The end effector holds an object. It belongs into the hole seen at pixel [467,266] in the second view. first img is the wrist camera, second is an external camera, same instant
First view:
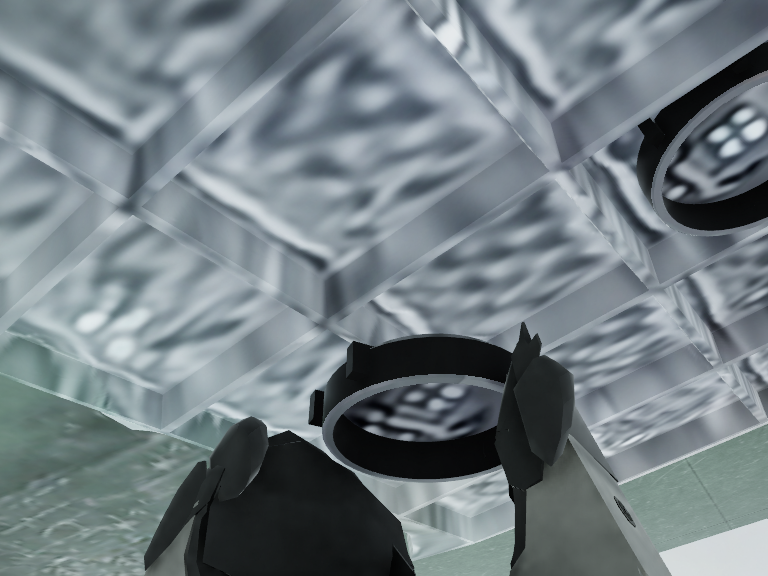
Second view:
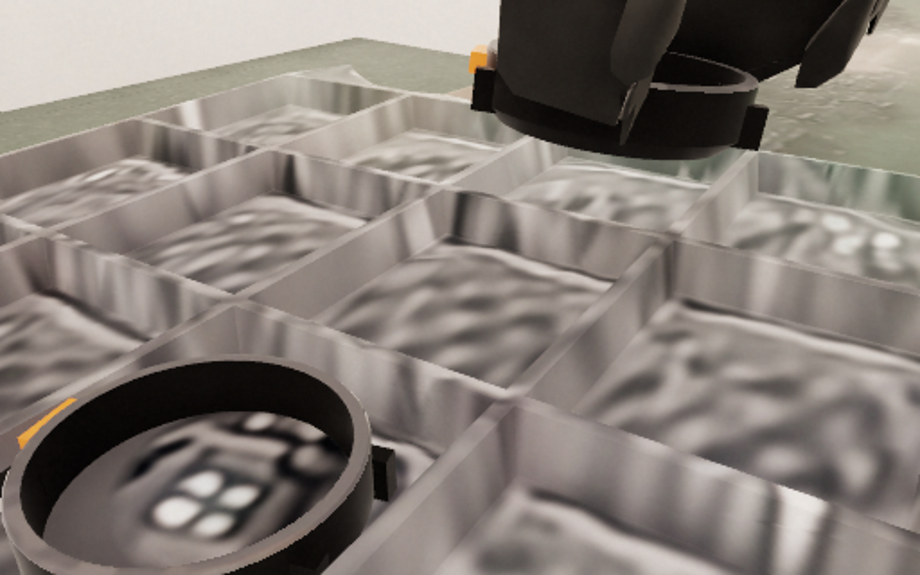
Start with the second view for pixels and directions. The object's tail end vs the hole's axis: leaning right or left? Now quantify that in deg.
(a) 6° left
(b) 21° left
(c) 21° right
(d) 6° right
d

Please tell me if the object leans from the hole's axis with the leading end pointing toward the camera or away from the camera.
toward

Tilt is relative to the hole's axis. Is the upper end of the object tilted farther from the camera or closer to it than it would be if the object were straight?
farther

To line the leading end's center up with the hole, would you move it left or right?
left
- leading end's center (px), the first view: (430, 388)
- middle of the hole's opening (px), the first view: (496, 306)
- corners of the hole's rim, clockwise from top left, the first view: (334, 323), (556, 178), (649, 289), (454, 395)
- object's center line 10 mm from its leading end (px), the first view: (432, 428)
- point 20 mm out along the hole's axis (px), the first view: (516, 367)
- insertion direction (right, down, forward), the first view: [-0.14, -0.74, 0.66]
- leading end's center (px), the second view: (608, 127)
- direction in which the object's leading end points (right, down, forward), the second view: [-0.11, 0.90, 0.41]
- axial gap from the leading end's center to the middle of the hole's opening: 28.4 mm
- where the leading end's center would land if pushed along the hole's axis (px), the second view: (597, 268)
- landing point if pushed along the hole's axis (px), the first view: (409, 293)

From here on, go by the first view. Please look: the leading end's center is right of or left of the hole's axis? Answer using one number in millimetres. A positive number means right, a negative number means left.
-20.7
